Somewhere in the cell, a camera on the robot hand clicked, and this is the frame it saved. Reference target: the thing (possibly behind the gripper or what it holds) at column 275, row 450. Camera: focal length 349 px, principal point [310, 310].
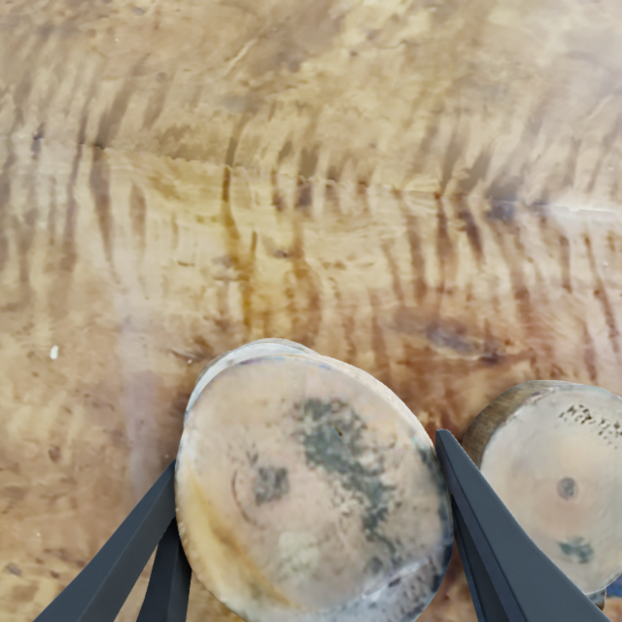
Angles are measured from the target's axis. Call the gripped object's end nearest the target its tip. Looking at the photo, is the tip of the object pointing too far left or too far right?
It's pointing too far right.
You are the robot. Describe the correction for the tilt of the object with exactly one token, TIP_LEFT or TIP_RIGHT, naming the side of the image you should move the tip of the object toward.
TIP_LEFT
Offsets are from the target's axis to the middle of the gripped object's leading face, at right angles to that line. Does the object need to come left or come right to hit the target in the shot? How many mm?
Left, 16 mm
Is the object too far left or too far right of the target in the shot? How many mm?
Right, 16 mm
